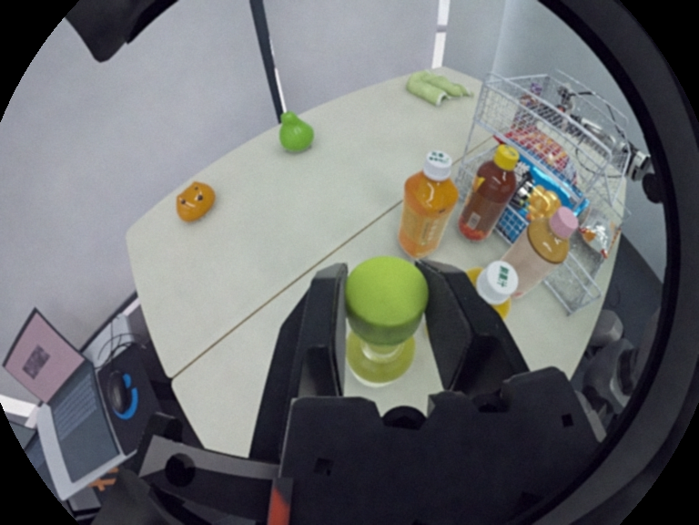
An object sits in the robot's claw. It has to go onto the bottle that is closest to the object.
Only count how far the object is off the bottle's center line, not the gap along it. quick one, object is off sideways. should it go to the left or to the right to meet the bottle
to the right

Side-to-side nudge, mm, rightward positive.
4.4 mm

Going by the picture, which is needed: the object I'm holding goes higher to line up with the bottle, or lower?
higher

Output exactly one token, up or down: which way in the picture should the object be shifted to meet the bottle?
up

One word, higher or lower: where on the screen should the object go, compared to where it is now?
higher

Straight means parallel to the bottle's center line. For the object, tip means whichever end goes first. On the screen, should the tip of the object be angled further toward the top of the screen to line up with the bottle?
Yes
